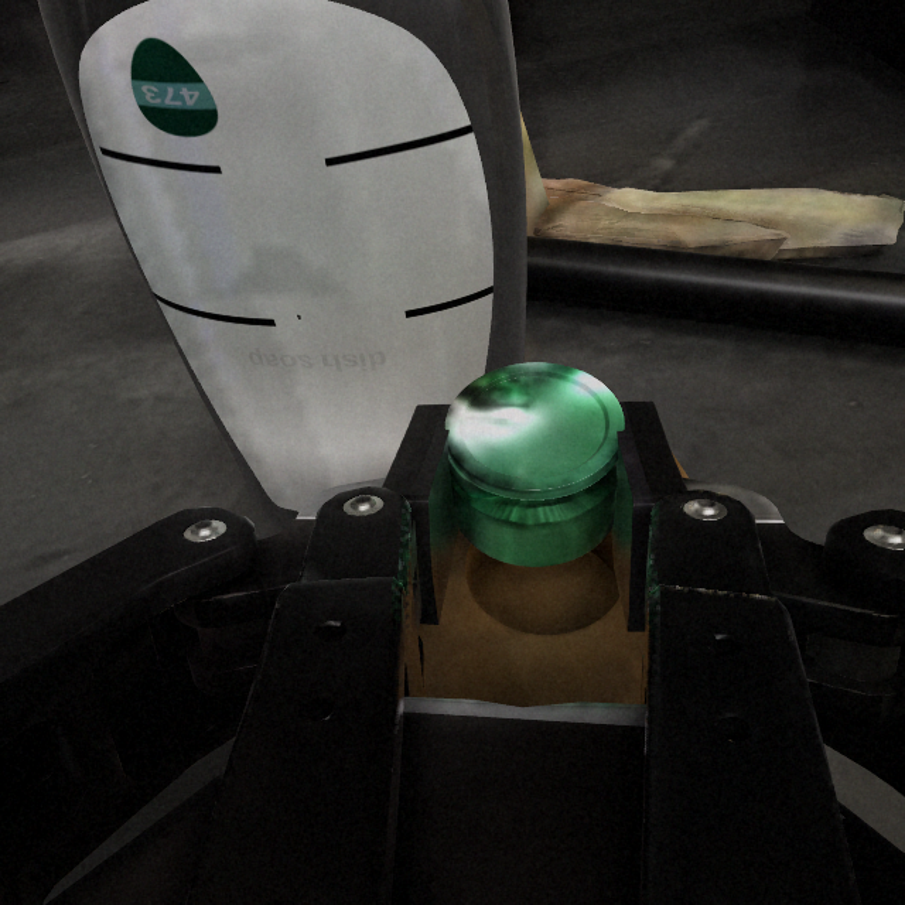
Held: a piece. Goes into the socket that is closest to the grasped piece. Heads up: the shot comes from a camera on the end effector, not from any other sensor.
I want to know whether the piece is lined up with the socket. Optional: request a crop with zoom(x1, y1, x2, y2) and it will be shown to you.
zoom(360, 360, 760, 760)
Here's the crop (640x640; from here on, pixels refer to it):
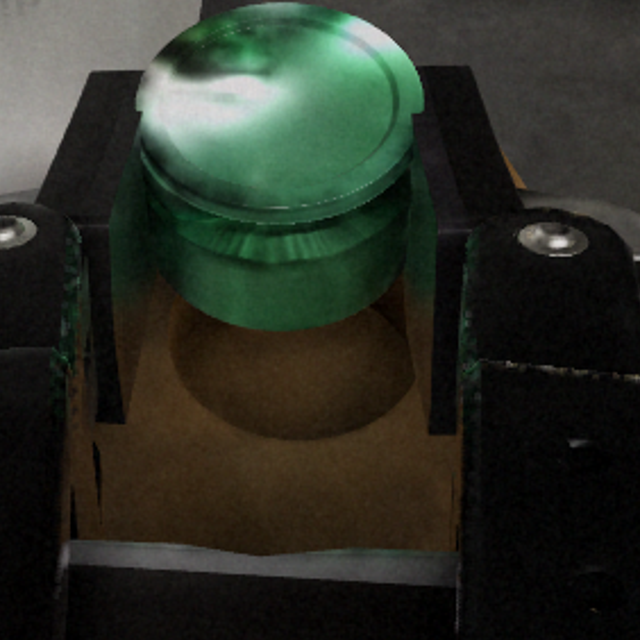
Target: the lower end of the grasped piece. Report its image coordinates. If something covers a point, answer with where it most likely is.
(279, 219)
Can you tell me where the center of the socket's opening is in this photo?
(295, 328)
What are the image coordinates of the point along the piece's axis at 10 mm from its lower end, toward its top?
(277, 161)
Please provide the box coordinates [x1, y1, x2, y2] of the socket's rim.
[168, 231, 425, 440]
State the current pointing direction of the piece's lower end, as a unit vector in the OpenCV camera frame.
[0.10, 0.67, 0.74]
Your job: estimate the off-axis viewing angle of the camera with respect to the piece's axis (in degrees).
38.6
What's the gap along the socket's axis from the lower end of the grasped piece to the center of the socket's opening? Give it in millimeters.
23.5 mm
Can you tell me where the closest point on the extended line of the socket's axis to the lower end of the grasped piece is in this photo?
(293, 204)
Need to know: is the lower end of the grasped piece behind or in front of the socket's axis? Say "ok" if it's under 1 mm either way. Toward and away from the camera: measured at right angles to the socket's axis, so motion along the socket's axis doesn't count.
in front
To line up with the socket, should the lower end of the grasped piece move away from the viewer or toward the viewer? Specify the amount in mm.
2.2 mm away
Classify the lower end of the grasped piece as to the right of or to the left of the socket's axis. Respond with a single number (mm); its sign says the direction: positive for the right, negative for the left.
-1.7
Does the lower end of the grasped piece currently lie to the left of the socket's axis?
yes
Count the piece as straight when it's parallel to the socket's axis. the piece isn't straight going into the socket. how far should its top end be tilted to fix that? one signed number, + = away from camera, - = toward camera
+3.0°
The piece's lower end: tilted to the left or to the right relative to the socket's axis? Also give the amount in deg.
0.5° right
